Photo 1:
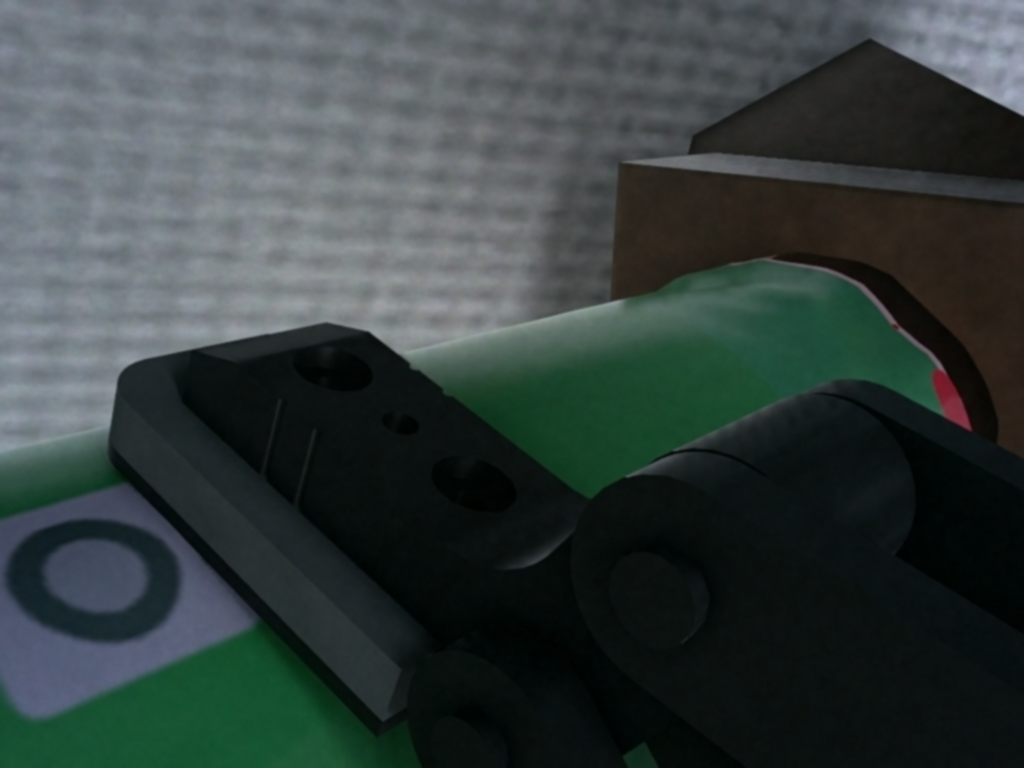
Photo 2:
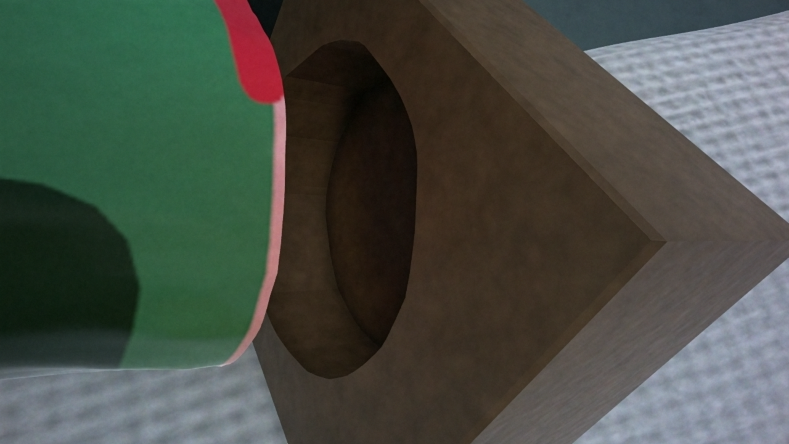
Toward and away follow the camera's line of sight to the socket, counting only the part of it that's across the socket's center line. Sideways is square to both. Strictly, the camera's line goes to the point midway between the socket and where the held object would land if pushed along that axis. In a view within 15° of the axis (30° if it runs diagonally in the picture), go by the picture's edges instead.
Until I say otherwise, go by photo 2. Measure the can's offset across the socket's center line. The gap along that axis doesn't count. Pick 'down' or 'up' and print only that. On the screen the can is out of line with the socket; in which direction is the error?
up
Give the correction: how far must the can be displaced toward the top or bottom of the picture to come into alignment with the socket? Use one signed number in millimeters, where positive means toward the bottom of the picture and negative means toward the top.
+4.9 mm
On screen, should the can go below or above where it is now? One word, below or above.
below
